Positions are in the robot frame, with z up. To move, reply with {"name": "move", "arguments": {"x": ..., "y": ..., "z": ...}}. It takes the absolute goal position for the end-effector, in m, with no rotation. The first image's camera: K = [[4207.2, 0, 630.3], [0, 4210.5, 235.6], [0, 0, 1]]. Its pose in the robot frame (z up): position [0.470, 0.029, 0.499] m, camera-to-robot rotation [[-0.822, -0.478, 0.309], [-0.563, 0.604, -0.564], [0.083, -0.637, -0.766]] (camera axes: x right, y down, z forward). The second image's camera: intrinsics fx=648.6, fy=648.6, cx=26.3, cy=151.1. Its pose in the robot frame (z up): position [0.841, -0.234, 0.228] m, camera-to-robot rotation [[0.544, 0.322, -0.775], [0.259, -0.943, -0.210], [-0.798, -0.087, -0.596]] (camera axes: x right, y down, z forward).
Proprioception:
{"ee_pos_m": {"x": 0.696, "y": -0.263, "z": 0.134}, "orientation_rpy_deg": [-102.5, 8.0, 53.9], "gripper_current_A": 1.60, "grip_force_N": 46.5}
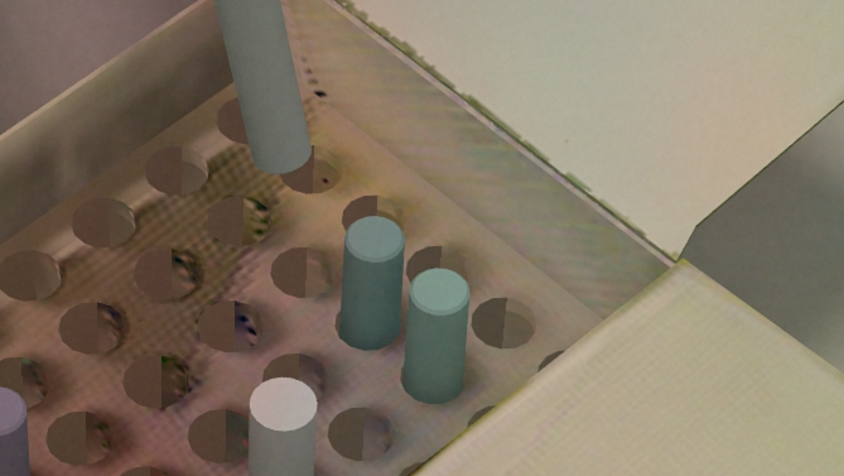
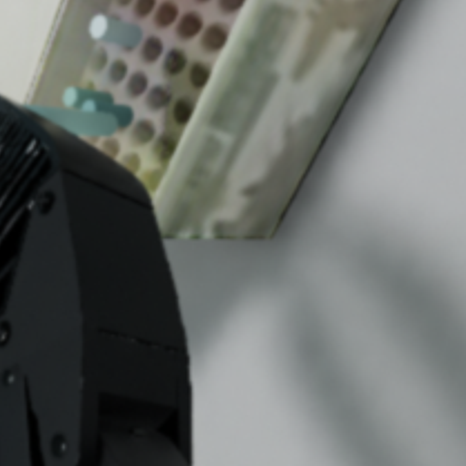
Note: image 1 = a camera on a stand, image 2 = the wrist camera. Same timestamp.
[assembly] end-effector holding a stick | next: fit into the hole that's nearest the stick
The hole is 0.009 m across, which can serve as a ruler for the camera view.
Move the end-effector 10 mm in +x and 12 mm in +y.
{"name": "move", "arguments": {"x": 0.706, "y": -0.251, "z": 0.134}}

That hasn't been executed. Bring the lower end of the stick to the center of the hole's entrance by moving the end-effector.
{"name": "move", "arguments": {"x": 0.692, "y": -0.264, "z": 0.112}}

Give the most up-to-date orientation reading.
[-102.5, 8.0, 53.9]
